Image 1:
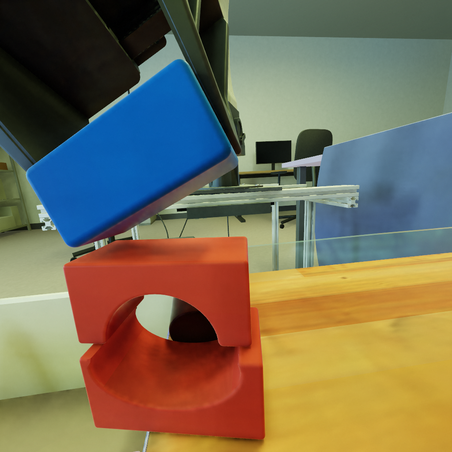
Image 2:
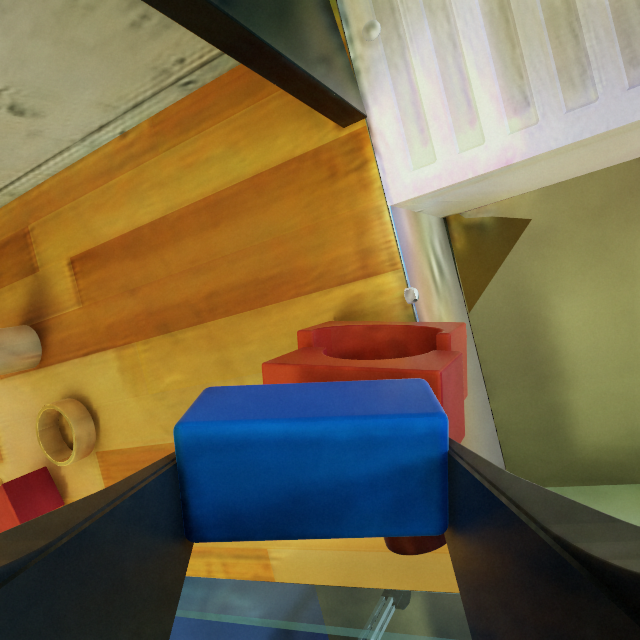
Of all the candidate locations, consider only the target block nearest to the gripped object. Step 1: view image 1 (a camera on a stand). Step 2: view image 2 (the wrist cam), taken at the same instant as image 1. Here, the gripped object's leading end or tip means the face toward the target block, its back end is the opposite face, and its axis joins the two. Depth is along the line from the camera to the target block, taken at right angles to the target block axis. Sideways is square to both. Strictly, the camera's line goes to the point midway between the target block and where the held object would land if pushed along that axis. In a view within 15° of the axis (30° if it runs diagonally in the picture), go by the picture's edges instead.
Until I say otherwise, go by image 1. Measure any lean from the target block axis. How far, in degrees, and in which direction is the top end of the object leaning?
22.4° to the left
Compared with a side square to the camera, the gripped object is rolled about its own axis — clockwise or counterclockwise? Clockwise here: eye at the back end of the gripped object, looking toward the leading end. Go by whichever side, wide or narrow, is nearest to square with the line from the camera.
Clockwise
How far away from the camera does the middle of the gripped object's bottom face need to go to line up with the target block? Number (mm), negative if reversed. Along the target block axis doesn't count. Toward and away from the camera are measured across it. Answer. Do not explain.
0.5
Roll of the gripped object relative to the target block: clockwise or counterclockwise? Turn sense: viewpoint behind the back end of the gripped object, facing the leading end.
Clockwise
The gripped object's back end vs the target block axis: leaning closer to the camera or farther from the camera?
Farther
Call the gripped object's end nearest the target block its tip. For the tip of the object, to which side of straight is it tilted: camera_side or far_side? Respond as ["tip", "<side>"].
["tip", "camera_side"]
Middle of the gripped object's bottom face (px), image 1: (163, 204)
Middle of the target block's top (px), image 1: (167, 247)
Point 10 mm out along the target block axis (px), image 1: (164, 221)
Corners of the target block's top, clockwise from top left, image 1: (59, 264), (115, 239), (247, 235), (248, 261)
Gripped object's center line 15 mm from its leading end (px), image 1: (142, 166)
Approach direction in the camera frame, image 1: [0.05, 0.98, 0.21]
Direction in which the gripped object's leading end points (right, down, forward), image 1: [0.48, 0.87, 0.08]
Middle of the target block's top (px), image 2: (344, 413)
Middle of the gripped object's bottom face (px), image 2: (317, 430)
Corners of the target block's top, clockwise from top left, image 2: (259, 361), (441, 370), (444, 475), (265, 448)
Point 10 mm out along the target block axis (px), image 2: (329, 424)
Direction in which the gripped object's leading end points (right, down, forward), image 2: [0.02, -0.18, 0.98]
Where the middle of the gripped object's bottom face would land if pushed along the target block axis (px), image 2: (342, 412)
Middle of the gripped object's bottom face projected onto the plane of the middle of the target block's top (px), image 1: (168, 248)
